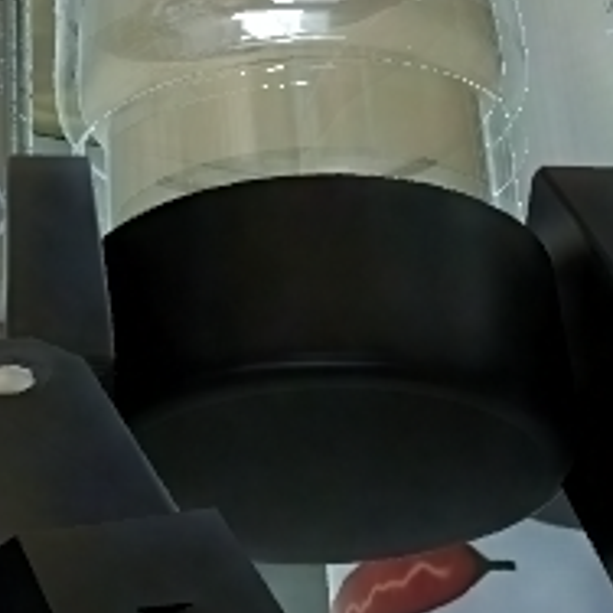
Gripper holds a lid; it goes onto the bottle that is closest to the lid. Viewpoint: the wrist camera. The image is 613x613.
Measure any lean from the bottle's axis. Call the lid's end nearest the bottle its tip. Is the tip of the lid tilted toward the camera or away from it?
away
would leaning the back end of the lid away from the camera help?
yes
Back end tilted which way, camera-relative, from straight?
Toward the camera.
